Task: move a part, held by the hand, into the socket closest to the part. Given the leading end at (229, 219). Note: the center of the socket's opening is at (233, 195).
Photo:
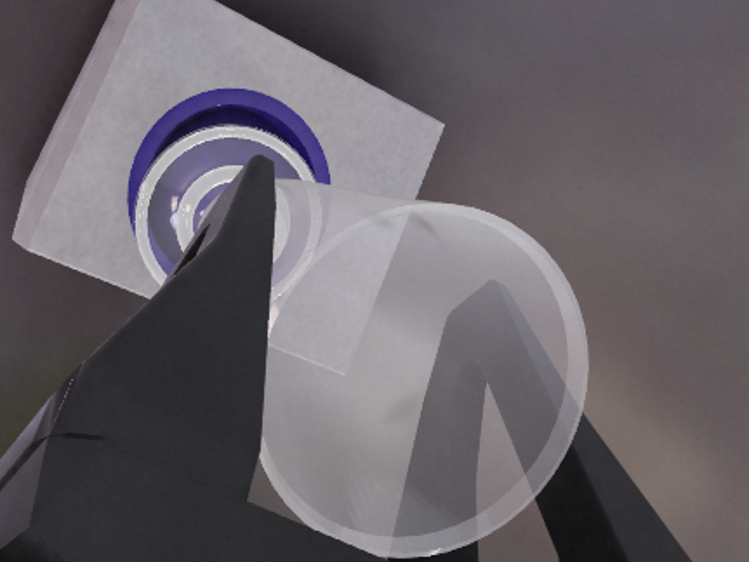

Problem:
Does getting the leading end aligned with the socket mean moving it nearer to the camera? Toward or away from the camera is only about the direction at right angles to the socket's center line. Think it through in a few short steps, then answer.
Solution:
Leading end at (229, 219), socket at (233, 195)
Gap along the axis ≈ 17.7 mm
Pushed straight in, it lands at (210, 215)
Its miss has a component of 19.3 px nearer to the camera
Scale that way ≈ 3.22 px/mm
Offset = 19.3 / 3.22 = 6.0 mm
So: no
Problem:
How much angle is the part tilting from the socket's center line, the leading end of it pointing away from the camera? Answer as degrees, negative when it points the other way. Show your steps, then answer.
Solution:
If it were straight, the part would be seen about 19° from end-on
It's seen about 13° from end-on
Its tail end leans 19 - 13 = 6° nearer to the camera, so its leading end points further from the camera
So: 6
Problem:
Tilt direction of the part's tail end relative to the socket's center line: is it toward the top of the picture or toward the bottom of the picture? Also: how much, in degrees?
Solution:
6 degrees down
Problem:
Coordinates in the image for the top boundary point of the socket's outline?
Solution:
(250, 106)
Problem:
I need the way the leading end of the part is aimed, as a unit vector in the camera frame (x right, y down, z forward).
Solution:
[-0.28, -0.09, 0.96]
